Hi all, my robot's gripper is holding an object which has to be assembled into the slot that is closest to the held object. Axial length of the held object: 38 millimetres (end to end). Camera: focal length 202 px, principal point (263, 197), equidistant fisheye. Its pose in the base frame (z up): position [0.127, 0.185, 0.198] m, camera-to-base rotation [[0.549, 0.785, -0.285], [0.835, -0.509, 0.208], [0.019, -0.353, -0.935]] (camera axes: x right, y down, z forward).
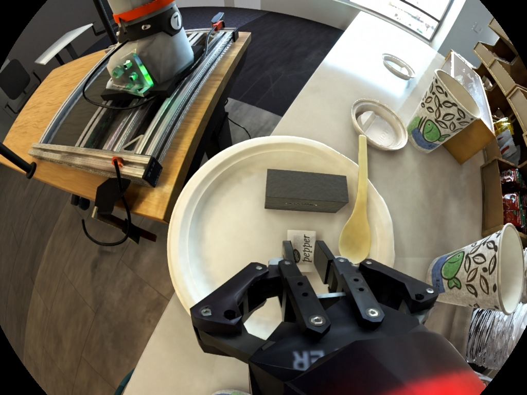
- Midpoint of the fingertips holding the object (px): (302, 251)
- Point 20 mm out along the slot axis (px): (301, 225)
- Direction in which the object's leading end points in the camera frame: [0.06, -0.90, 0.42]
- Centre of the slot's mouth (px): (301, 203)
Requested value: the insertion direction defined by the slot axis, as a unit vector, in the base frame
[-0.80, 0.60, 0.00]
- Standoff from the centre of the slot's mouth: 24 mm
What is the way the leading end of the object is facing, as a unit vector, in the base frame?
[-0.80, 0.60, -0.07]
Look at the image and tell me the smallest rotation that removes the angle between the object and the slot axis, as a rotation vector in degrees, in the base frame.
[3, 3, 0]
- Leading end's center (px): (301, 230)
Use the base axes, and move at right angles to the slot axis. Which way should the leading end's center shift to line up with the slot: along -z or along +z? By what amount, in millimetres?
Can't tell exactly from this view: probably between 5 mm +z and 15 mm +z. A closer look or another angle would help.
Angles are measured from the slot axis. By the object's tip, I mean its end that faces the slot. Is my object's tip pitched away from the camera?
Yes.
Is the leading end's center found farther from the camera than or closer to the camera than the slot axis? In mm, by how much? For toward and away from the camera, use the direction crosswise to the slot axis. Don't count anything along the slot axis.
Unclear from this view: somewhere between 2 mm closer and 10 mm farther. A closer look or another angle would help.
